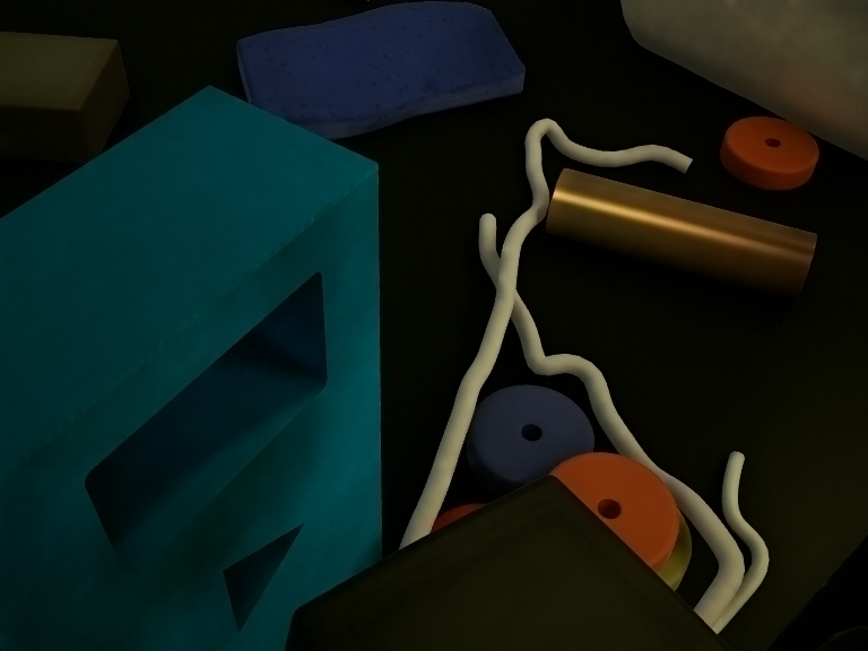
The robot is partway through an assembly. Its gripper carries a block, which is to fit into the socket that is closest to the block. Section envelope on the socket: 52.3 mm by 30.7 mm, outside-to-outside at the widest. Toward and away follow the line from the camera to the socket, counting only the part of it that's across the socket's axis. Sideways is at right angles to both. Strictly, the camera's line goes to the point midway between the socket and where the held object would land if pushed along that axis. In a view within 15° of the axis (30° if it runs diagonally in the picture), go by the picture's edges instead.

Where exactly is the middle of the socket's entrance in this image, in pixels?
(225, 423)
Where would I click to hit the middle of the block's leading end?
(411, 585)
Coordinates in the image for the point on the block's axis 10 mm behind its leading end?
(451, 636)
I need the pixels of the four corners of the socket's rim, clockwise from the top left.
(82, 478), (321, 268), (329, 383), (126, 585)
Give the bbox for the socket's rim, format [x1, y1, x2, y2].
[82, 268, 329, 585]
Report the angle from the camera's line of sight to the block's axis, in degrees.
69°
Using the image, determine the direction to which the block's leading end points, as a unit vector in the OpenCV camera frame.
[-0.61, -0.60, 0.51]
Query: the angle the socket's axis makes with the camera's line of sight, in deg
61°
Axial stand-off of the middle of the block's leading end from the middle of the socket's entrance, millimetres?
40.1 mm
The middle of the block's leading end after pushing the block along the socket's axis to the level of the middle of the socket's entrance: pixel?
(217, 459)
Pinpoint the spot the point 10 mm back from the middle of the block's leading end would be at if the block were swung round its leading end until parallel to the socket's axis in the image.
(465, 621)
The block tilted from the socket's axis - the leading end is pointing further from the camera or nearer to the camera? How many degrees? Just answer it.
further, 7°
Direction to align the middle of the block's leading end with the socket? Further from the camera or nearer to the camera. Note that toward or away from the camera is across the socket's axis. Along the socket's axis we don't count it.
nearer
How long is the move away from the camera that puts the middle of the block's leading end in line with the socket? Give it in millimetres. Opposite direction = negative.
-4.5
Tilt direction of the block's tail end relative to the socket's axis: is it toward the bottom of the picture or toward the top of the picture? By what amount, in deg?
down, 17°
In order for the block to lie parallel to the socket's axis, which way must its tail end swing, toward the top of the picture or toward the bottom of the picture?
up
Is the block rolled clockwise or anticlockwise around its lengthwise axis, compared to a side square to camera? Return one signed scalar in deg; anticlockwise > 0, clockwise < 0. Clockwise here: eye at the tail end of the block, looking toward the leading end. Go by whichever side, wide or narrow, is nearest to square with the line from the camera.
-31
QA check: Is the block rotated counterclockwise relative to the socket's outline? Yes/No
No
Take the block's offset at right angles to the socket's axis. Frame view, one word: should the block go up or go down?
up
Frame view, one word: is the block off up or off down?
down
